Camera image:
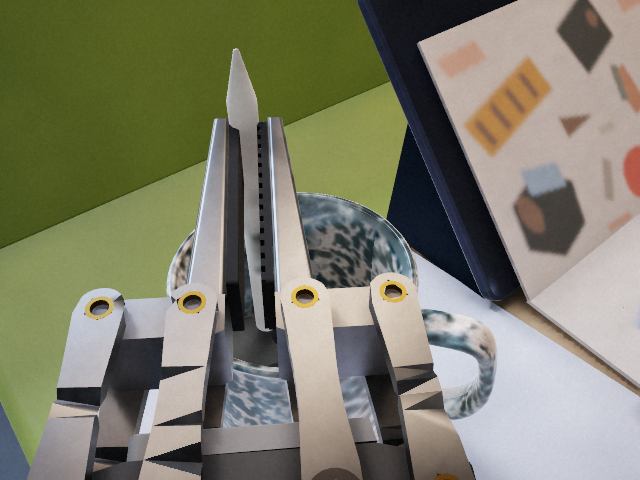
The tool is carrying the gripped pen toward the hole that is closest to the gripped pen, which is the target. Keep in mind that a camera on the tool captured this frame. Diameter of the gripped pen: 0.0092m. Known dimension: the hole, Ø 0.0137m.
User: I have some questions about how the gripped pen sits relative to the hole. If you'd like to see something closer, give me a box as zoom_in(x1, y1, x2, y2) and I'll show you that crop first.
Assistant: zoom_in(180, 260, 310, 390)
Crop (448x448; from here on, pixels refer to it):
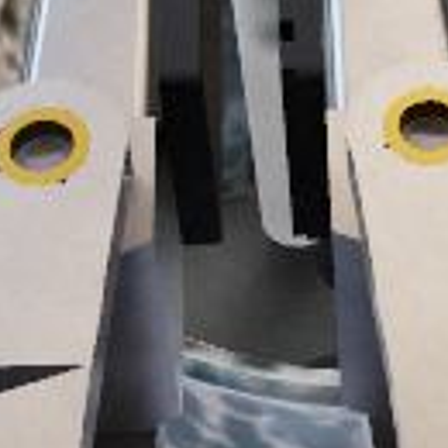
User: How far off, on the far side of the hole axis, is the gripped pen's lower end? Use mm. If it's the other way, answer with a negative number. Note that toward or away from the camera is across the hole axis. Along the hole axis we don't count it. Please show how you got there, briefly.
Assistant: Leading end at x=299, y=225, hole at x=369, y=255
Gap along the axis ≈ 2.0 mm
Pushed straight in, it lands at x=300, y=235
Its miss has a component of 27.5 px away from the camera
Scale that way ≈ 6.29 px/mm
Offset = 27.5 / 6.29 = 4.4 mm
Final answer: 4.4
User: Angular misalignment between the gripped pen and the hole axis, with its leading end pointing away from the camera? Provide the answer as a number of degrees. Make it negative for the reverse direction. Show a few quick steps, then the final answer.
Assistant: If it were straight, the gripped pen would be seen about 39° from end-on
It's seen about 36° from end-on
Its top leans 39 - 36 = 3° toward the camera, so its leading end points away from the camera
Final answer: 3
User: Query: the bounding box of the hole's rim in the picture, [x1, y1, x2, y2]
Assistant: [315, 212, 422, 299]
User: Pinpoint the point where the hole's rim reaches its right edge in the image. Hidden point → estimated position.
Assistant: x=423, y=249
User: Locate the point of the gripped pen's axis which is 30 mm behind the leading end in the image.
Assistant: x=282, y=72
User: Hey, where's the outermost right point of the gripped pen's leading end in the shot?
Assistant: x=333, y=221
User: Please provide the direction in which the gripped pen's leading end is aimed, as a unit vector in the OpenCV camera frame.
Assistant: [0.00, 0.69, 0.73]
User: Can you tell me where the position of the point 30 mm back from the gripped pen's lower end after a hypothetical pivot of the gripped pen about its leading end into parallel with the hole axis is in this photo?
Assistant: x=281, y=59
